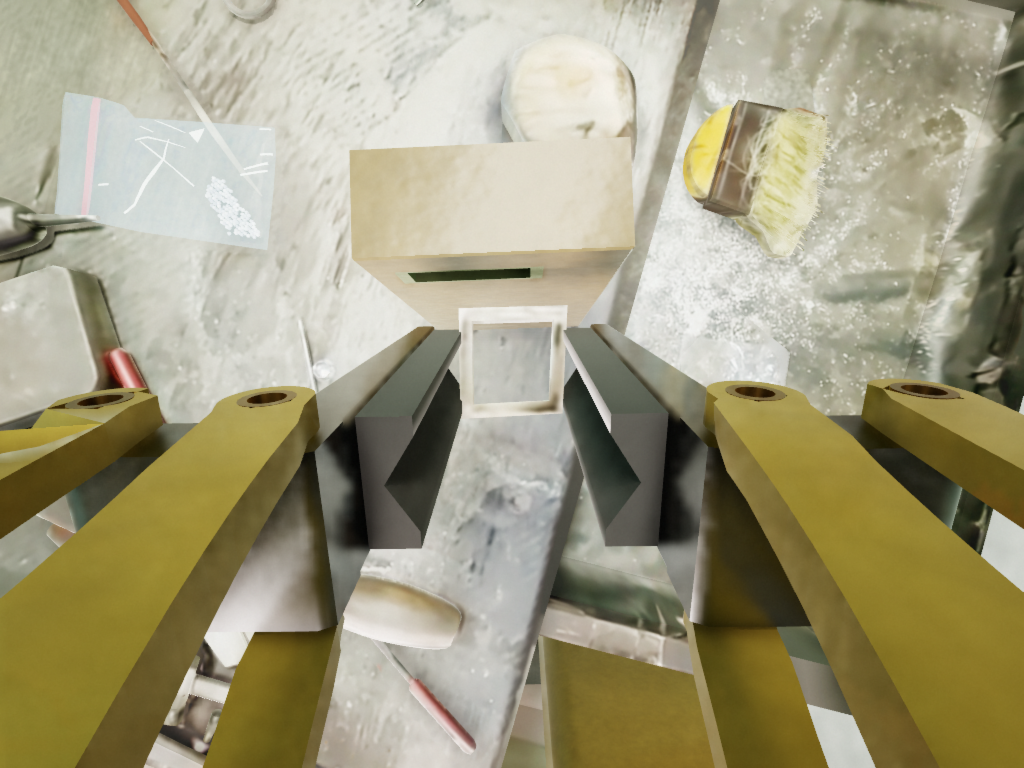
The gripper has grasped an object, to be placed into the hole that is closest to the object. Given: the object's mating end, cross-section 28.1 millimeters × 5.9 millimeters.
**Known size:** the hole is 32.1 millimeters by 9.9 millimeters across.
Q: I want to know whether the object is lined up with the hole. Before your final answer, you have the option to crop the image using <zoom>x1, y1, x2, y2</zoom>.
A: <zoom>300, 180, 670, 550</zoom>
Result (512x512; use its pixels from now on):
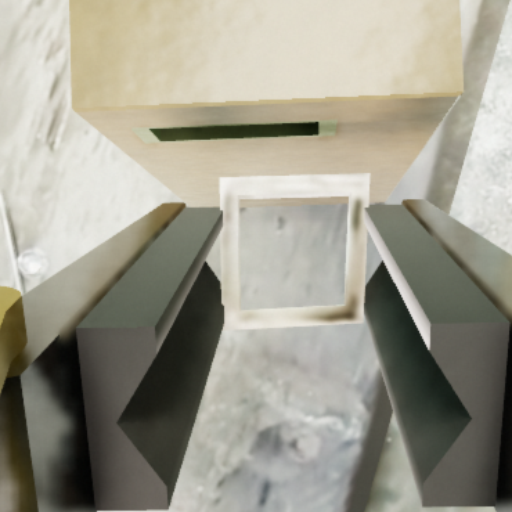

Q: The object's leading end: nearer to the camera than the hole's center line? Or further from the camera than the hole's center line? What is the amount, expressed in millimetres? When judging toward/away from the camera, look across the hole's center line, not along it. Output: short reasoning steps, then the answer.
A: Leading end at (294, 177), hole at (236, 132)
Gap along the axis ≈ 9.9 mm
Pushed straight in, it lands at (292, 125)
Its miss has a component of 4.7 px nearer to the camera
Scale that way ≈ 1.37 px/mm
Offset = 4.7 / 1.37 = 3.4 mm
=> Nearer, 3.4 mm

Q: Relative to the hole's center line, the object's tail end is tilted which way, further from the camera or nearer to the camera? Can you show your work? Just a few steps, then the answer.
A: If it were straight, the object would be seen about 79° from end-on
It's seen about 81° from end-on
Its tail end leans 81 - 79 = 2° further from the camera, so its leading end points nearer to the camera
=> Further

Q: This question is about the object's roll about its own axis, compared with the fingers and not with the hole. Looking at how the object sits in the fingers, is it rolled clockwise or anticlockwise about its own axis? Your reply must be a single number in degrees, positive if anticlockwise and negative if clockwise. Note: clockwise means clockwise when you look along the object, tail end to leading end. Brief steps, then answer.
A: Across its leading end, its midline runs from (221, 179) to (368, 175)
Square in the fingers, that would run from (221, 180) to (368, 175)
So it's rolled about 1° clockwise
=> -1

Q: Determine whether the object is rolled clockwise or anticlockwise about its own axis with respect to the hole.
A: Clockwise

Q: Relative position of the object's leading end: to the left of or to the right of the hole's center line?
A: Right

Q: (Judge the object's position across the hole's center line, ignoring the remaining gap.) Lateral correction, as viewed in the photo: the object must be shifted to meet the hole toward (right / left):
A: Left

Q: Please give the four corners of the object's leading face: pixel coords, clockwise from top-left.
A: (219, 177), (370, 173), (366, 178), (222, 182)

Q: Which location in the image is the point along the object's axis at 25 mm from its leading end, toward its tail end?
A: (298, 309)

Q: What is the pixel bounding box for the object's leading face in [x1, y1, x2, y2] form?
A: [219, 173, 370, 182]

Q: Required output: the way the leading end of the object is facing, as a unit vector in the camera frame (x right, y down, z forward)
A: [-0.03, -1.00, 0.00]

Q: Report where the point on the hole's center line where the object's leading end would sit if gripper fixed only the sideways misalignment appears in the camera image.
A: (238, 182)

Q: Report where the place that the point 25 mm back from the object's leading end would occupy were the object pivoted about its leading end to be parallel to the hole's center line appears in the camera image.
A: (299, 309)

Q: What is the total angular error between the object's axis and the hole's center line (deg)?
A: 2°

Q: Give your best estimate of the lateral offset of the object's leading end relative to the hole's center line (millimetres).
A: 11.4 mm
